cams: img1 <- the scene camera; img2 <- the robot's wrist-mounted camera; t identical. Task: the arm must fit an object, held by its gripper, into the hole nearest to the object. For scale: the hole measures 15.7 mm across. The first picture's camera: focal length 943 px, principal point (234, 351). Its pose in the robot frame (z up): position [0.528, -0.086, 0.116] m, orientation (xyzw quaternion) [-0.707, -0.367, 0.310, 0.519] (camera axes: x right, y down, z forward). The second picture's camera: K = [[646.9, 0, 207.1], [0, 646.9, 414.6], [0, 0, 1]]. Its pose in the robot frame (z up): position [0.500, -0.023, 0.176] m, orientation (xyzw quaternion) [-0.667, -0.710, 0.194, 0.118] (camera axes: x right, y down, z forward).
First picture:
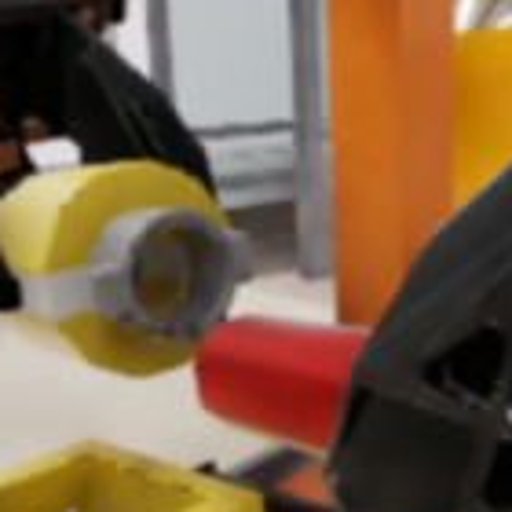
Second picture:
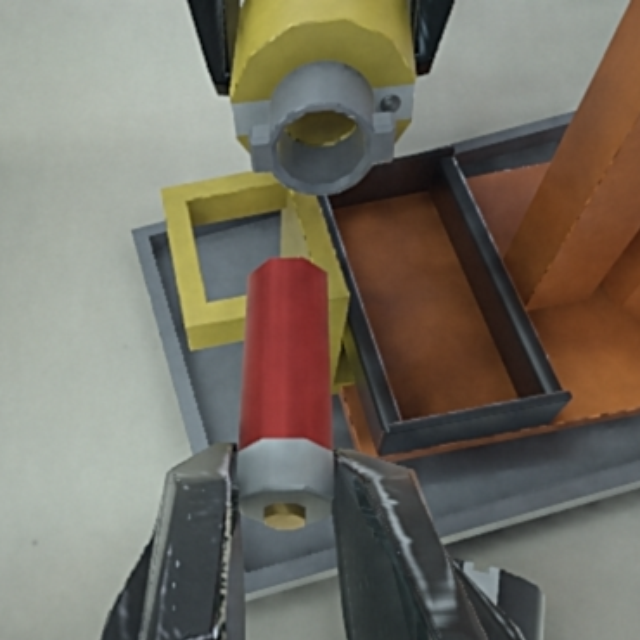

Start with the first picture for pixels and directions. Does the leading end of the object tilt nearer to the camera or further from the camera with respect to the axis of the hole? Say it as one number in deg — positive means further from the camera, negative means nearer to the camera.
-1
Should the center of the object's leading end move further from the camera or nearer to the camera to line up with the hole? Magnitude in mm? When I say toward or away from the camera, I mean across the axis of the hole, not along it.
Further, 1.4 mm
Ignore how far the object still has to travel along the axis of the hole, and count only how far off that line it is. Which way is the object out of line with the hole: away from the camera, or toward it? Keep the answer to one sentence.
It is out of line toward the camera.
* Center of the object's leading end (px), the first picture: (238, 369)
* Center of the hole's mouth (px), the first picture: (183, 275)
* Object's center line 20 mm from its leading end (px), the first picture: (336, 391)
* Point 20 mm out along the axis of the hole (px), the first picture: (257, 283)
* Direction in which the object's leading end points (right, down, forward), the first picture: [-0.55, -0.11, 0.83]
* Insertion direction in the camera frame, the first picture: [-0.53, -0.12, 0.84]
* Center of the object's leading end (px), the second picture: (287, 282)
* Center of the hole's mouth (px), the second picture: (320, 153)
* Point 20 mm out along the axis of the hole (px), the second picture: (320, 233)
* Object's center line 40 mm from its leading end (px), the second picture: (285, 485)
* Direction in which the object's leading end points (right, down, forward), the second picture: [0.07, -0.86, 0.51]
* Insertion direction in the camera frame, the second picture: [0.09, -0.87, 0.49]
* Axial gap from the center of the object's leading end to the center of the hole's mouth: 21.5 mm
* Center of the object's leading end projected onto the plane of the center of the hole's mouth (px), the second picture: (291, 198)
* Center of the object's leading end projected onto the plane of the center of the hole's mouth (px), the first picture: (161, 349)
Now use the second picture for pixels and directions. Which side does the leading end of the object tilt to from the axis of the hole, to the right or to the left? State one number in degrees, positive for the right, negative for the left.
-1
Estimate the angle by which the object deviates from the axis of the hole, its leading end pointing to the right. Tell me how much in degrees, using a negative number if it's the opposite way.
-1
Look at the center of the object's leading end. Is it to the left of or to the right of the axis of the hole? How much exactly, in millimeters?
Left, 5.4 mm
